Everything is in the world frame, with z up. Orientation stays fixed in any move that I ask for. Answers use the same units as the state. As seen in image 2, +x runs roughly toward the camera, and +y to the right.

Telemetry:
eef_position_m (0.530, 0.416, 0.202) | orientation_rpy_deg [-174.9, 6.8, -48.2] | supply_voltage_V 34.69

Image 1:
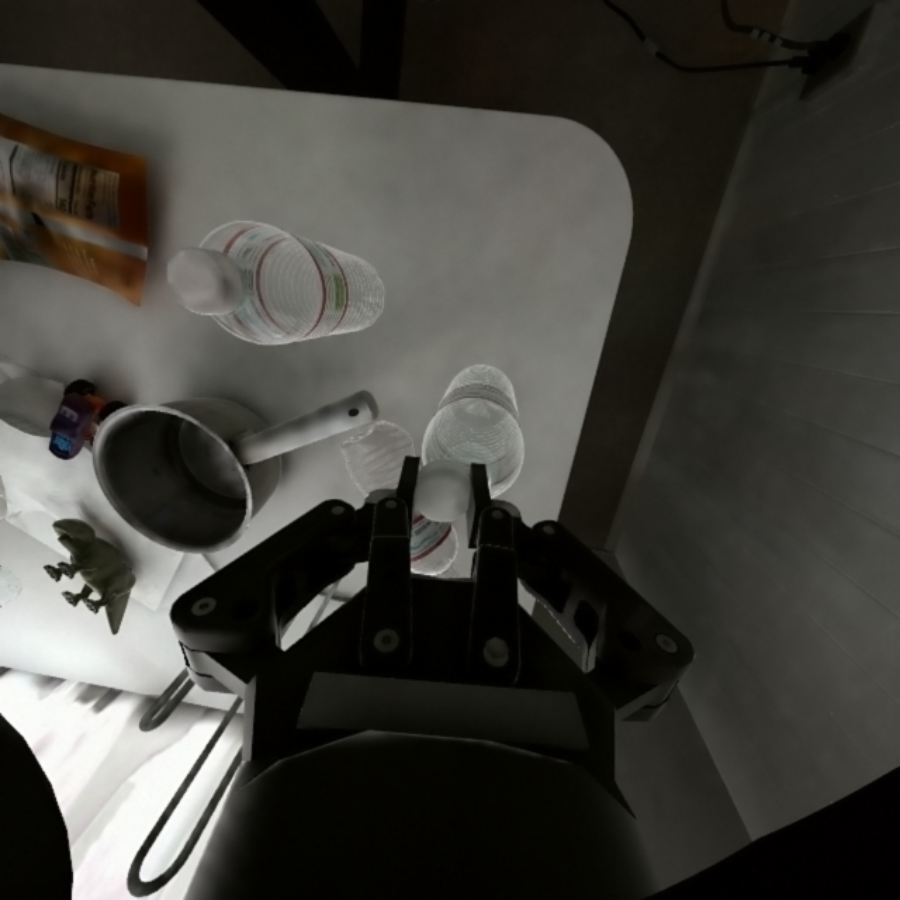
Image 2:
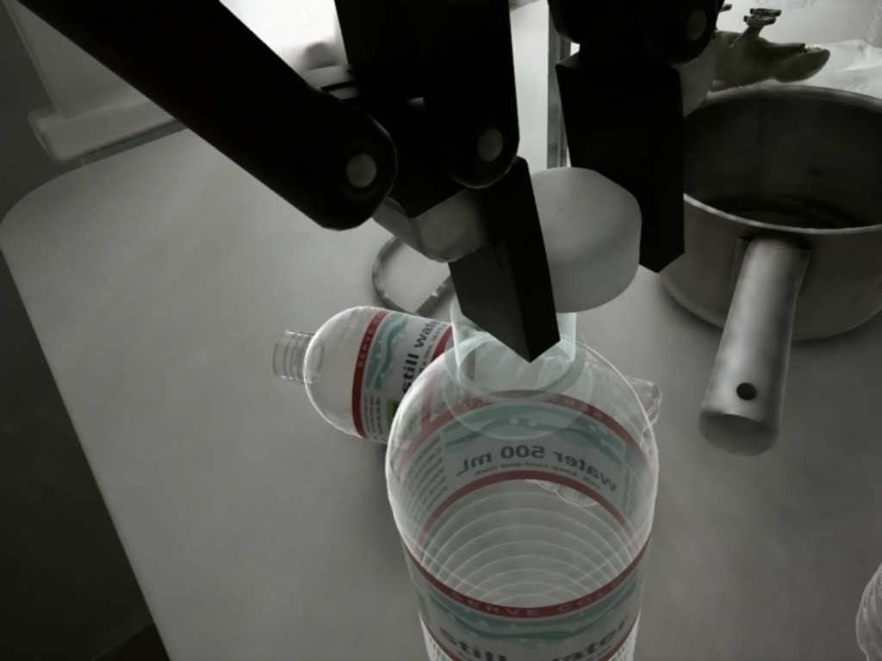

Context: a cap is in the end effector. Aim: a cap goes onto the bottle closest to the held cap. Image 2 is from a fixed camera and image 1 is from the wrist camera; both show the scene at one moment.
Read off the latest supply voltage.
34.69 V
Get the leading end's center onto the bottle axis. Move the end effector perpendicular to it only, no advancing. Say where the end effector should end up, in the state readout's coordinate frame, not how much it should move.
(0.536, 0.406, 0.202)
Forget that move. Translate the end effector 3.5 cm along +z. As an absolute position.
(0.530, 0.416, 0.237)
